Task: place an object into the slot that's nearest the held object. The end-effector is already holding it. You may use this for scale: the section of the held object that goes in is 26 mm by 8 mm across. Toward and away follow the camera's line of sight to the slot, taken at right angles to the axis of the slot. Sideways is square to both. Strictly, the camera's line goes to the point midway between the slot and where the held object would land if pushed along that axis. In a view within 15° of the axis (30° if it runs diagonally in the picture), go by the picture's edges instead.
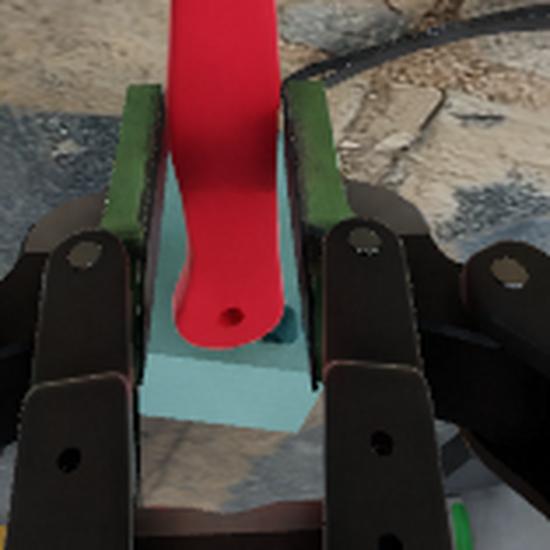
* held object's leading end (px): (229, 334)
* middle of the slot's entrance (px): (246, 319)
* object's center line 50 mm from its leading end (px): (223, 199)
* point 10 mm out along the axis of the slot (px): (254, 300)
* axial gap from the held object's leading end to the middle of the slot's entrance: 13.1 mm
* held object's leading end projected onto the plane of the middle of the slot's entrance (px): (219, 358)
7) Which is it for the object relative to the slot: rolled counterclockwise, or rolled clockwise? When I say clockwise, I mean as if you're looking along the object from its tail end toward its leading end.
counterclockwise
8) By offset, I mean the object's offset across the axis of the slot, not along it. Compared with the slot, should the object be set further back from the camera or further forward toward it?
Further back
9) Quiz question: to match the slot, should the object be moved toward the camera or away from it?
Away from it
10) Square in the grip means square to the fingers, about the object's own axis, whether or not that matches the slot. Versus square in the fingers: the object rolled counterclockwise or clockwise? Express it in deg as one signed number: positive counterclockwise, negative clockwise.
+7
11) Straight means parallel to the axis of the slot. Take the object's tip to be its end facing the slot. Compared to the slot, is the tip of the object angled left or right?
Right.
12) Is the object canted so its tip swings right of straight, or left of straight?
Right
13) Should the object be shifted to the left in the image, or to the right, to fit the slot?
It should be shifted to the right.
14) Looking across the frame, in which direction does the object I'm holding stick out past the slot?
To the left.
